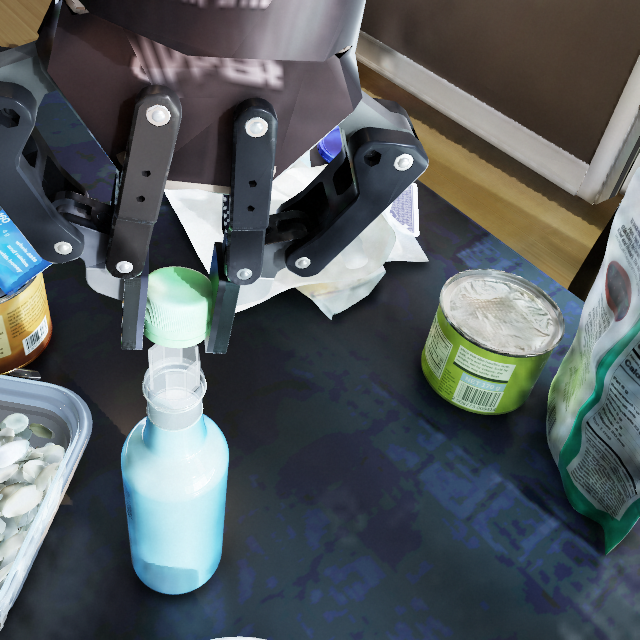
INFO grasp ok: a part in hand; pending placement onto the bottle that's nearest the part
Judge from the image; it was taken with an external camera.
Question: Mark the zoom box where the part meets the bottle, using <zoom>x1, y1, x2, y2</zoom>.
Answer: <zoom>80, 240, 250, 410</zoom>
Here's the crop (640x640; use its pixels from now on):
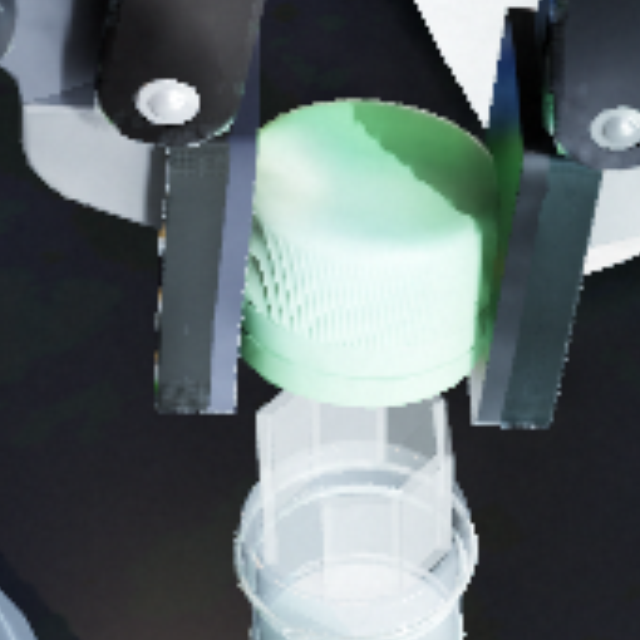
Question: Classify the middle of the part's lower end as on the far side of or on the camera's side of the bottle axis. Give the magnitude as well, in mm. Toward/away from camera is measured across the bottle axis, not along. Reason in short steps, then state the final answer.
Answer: Lower end at (357, 324), bottle at (354, 435)
Gap along the axis ≈ 18.1 mm
Pushed straight on, it lands at (359, 449)
Its miss has a component of 14.2 px towards the camera
Scale that way ≈ 7.18 px/mm
Offset = 14.2 / 7.18 = 2.0 mm
Answer: camera's side, 2.0 mm
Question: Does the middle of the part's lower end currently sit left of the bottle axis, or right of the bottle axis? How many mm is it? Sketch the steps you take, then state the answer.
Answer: Lower end at (357, 324), bottle at (354, 435)
Gap along the axis ≈ 18.1 mm
Pushed straight on, it lands at (359, 449)
Its miss has a component of 4.7 px right
Scale that way ≈ 9.92 px/mm
Offset = 4.7 / 9.92 = 0.5 mm
Answer: right, 0.5 mm
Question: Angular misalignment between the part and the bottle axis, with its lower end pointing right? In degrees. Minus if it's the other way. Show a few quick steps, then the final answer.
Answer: Lower end at (357, 324)
10 mm back along its center line: (366, 243)
If it were straight, that would be at (356, 250)
The difference has a component of 10.0 px right
At about 10.69 px/mm, that's 10.0 / 10.69 = 0.9 mm
Its top leans asin(0.9 / 10) = 5° that way, so its lower end points left
Answer: -5
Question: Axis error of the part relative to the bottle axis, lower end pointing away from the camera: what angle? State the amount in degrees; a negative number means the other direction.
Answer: -6
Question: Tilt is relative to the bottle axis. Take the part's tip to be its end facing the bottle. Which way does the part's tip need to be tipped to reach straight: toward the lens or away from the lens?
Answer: Away from the lens, by 6°.
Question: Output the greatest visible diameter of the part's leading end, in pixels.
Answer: 260 px
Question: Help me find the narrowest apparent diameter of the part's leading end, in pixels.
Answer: 161 px
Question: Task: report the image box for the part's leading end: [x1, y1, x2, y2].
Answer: [226, 245, 485, 408]
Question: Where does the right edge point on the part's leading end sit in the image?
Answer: (486, 331)
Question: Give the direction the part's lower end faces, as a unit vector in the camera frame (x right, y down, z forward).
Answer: [-0.21, 0.78, 0.60]
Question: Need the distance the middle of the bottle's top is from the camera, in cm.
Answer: 27.7 cm
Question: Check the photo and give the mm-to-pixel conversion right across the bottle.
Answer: 9.9
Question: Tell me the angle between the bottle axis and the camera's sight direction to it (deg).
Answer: 43 deg
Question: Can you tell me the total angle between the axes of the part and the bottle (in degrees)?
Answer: 8 deg
